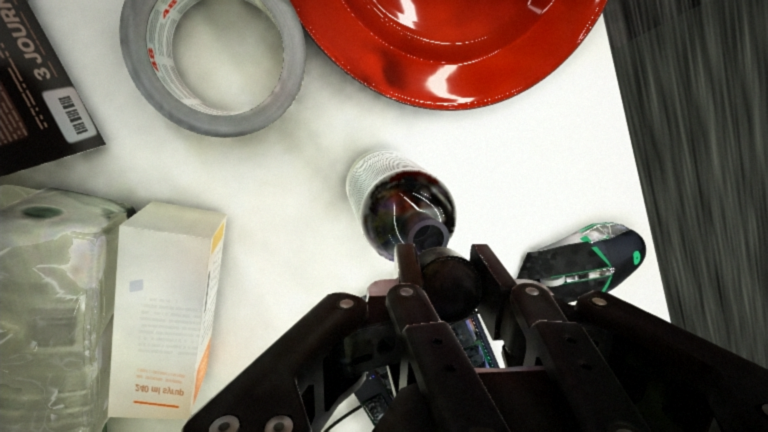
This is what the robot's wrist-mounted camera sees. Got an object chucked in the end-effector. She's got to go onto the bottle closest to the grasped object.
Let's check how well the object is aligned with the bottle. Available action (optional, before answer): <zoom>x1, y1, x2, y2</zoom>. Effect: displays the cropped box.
<zoom>350, 170, 490, 310</zoom>
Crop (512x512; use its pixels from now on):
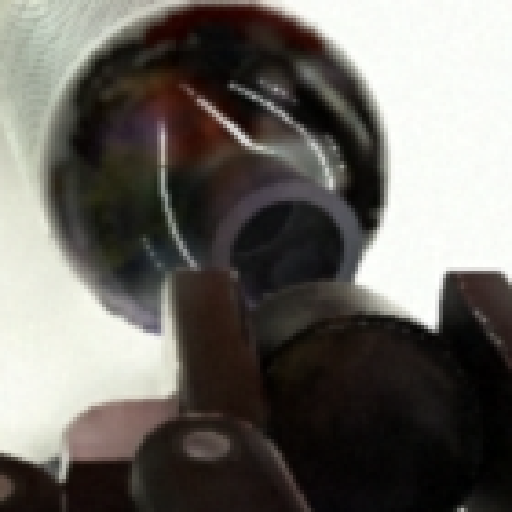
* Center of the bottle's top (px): (287,255)
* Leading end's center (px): (324,392)
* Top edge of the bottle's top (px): (290,179)
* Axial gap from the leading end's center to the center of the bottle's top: 38 mm
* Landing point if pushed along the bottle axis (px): (237,273)
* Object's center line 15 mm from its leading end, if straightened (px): (369,454)
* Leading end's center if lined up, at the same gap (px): (383,370)
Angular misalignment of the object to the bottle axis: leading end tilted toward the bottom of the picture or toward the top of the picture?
Down
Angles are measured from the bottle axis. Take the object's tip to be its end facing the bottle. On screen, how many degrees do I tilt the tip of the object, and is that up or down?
12°, up
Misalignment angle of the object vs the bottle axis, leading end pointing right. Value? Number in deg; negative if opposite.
7
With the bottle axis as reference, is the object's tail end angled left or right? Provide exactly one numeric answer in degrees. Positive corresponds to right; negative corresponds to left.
-7
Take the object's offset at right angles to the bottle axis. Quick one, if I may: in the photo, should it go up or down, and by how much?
Up, 2 mm
